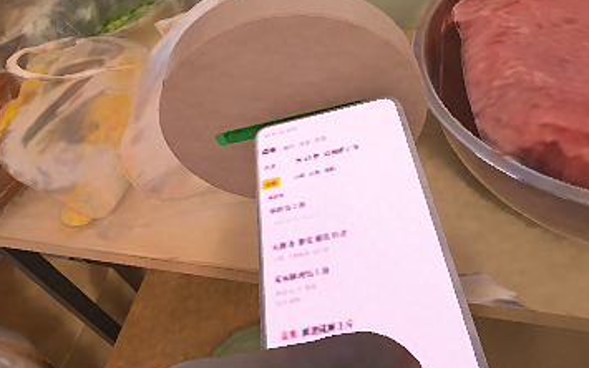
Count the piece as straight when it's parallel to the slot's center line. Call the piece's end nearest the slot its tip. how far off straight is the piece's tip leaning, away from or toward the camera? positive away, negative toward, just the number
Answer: -2°

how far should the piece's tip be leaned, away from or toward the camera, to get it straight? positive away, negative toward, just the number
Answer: +2°

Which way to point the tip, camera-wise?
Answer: Away from the camera.

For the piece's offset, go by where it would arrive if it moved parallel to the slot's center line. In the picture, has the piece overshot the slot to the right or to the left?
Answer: It has overshot to the right.

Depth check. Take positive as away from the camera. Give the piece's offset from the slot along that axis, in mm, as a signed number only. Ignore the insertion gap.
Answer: -11
